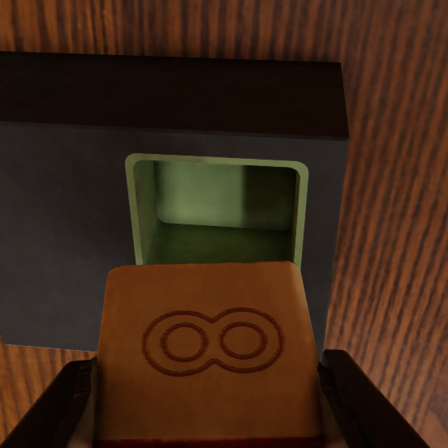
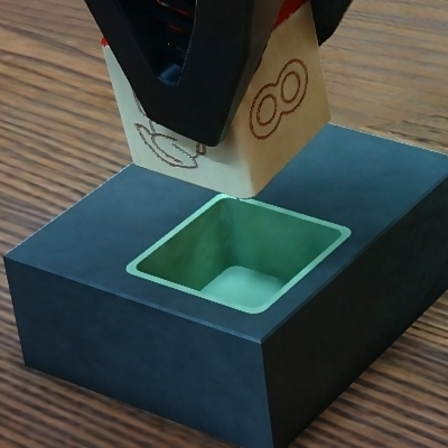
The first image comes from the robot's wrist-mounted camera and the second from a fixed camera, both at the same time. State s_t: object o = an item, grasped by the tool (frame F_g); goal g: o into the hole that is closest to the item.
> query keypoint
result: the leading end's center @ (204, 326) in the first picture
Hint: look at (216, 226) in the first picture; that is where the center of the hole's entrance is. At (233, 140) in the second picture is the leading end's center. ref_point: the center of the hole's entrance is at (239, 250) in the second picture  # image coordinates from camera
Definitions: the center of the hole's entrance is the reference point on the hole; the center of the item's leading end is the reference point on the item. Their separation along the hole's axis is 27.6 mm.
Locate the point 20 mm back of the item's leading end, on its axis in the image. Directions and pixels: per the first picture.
(208, 436)

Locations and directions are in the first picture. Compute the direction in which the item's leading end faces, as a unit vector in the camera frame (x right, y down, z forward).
[-0.02, -0.55, 0.83]

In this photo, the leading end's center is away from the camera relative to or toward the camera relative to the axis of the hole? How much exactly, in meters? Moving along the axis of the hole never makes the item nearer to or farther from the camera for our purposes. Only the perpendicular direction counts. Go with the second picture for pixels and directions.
toward, 0.002 m

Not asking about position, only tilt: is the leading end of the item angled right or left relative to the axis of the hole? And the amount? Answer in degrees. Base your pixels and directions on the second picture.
right, 4.8°

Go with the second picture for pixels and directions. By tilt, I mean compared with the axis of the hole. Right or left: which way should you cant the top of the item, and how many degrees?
Right, 4.8 degrees

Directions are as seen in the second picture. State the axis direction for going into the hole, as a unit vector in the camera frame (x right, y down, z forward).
[0.05, 0.85, 0.53]

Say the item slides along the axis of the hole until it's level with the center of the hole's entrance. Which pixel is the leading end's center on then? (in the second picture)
(247, 255)

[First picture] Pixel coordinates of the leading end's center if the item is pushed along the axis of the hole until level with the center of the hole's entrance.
(220, 217)

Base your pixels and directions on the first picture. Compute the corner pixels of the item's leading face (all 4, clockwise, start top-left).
(106, 263), (300, 258), (289, 379), (122, 384)

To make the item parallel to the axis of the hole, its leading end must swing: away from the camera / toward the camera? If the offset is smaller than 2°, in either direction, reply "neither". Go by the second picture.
toward

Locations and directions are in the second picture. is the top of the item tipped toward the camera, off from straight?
yes

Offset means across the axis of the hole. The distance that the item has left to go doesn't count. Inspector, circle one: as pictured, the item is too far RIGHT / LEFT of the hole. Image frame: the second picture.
Right

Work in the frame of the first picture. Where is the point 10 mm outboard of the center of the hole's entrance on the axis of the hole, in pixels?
(211, 261)

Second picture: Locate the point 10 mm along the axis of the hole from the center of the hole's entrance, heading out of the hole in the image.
(234, 209)

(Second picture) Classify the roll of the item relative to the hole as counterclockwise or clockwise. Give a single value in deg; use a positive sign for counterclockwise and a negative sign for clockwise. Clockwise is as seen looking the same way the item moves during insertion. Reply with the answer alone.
-0.5

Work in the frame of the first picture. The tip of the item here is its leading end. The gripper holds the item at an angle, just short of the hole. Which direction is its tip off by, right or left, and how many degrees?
Left, 8.0 degrees
